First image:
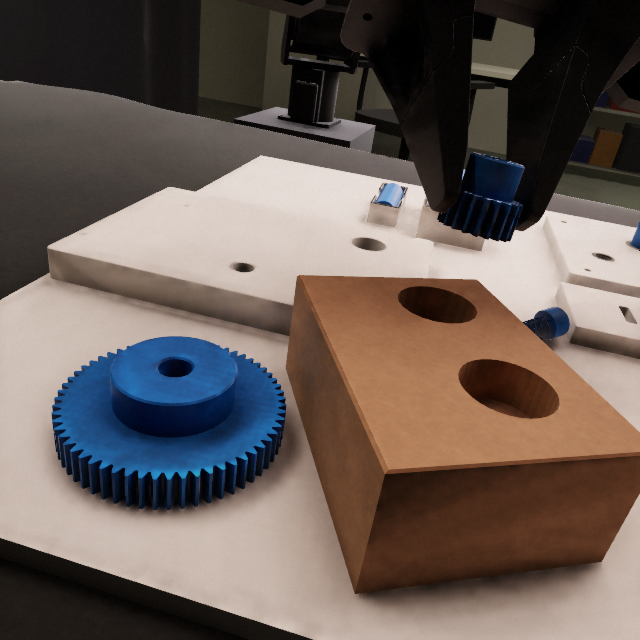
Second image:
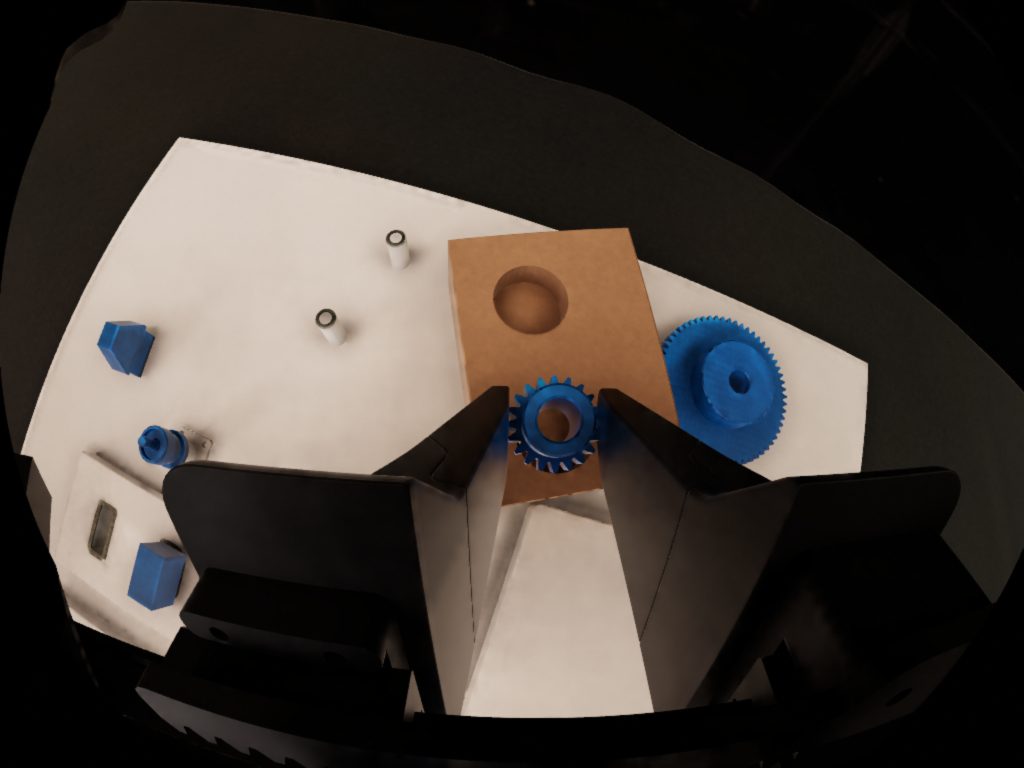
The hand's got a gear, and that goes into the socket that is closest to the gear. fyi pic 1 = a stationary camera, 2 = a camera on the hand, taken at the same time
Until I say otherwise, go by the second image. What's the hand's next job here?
Tilt the gear's back end 6 degrees right and 6 degrees up in the image, pivoting on its leading end. Move the gear 0.0061 m right and 0.0026 m up in the image. Then push it straight in.
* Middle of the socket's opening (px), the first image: x=437, y=303
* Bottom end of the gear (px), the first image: x=473, y=229
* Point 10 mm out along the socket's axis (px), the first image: x=444, y=274
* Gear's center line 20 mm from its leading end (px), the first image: x=497, y=160
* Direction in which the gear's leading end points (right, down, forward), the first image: [-0.23, 0.90, 0.37]
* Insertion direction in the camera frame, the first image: [-0.13, 0.87, 0.47]
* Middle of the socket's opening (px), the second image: x=556, y=432
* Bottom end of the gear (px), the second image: x=551, y=427
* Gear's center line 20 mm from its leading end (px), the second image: x=559, y=419
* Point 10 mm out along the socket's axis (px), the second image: x=563, y=426
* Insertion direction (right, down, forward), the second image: [-0.11, 0.25, 0.96]
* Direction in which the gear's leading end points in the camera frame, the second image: [0.00, 0.16, 0.99]
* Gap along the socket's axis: 0.0239 m
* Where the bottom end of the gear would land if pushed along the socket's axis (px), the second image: x=535, y=440
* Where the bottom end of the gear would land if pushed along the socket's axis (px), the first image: x=453, y=301
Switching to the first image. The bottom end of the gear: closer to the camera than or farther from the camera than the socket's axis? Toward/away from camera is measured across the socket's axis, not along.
Farther
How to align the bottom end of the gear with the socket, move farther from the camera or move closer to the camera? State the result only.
Closer
